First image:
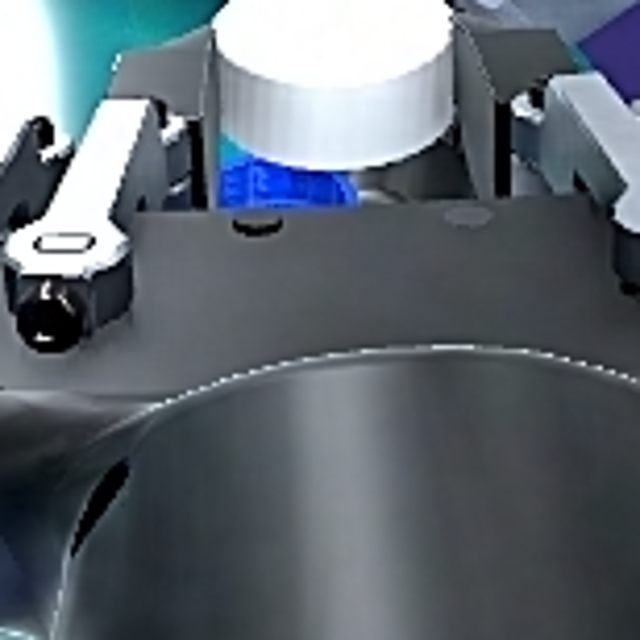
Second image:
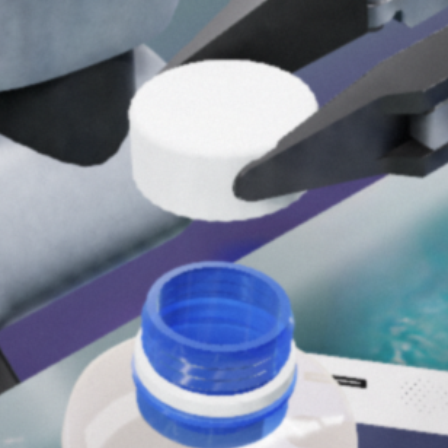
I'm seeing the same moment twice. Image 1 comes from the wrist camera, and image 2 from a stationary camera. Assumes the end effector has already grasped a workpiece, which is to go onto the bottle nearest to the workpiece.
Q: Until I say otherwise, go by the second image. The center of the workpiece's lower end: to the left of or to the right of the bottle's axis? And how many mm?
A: Left, 1 mm
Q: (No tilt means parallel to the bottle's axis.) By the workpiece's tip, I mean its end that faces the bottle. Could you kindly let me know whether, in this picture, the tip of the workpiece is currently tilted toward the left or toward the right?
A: The tip is tilted toward the right.
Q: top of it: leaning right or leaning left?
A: left
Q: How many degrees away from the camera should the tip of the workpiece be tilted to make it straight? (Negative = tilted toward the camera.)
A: -2°
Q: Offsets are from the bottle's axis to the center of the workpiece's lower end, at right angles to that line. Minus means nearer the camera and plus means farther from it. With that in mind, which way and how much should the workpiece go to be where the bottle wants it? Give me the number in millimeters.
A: -13 mm
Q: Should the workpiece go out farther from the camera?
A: No
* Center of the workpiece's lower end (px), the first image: (335, 107)
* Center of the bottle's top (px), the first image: (269, 206)
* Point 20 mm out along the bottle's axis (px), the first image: (262, 109)
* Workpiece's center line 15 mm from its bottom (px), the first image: (333, 21)
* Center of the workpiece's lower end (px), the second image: (223, 168)
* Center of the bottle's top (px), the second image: (218, 303)
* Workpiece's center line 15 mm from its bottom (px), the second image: (222, 102)
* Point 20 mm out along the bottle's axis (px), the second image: (225, 223)
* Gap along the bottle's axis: 24 mm
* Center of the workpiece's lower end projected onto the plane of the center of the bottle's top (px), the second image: (215, 265)
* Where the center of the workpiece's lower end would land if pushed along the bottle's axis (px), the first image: (340, 228)
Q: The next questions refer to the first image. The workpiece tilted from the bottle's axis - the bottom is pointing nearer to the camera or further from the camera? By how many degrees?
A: Nearer, 5 degrees
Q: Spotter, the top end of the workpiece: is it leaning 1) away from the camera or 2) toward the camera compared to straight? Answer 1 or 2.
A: 1
